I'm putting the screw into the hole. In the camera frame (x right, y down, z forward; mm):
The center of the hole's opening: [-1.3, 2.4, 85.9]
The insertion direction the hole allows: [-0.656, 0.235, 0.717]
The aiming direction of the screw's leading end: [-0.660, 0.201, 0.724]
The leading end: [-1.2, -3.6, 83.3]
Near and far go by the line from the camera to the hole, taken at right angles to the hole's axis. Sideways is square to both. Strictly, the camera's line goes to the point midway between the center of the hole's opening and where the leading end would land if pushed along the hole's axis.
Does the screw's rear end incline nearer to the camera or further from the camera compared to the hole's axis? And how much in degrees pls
nearer, 0.6°

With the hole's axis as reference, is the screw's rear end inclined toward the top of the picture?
no

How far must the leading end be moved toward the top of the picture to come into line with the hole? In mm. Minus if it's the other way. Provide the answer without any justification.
-5.6

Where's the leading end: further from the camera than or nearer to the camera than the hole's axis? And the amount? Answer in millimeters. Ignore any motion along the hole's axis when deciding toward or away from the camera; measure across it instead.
nearer, 0.2 mm
